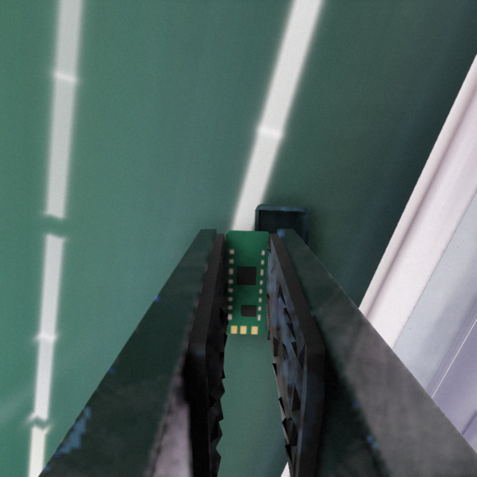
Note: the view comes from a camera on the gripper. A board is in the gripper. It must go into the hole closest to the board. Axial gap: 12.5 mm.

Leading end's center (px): (245, 283)
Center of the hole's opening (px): (280, 263)
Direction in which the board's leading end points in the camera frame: [0.00, -0.30, 0.95]
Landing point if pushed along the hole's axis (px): (254, 266)

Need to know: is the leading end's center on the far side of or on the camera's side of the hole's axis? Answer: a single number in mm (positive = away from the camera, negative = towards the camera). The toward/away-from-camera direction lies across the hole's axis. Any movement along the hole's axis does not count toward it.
4.0

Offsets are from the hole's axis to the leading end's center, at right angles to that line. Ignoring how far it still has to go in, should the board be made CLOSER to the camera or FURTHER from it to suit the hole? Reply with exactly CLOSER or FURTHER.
CLOSER

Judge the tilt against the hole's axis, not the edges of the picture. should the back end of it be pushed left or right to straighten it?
left

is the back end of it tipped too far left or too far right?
right

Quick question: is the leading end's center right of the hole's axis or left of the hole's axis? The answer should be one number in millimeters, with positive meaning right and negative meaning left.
-6.6

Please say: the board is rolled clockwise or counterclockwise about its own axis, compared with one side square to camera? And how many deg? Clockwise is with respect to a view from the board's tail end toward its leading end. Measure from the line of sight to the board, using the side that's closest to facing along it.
5 deg clockwise

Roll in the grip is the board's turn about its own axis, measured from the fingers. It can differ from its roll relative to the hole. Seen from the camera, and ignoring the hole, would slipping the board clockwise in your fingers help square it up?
No

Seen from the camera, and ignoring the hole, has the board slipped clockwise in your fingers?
Yes
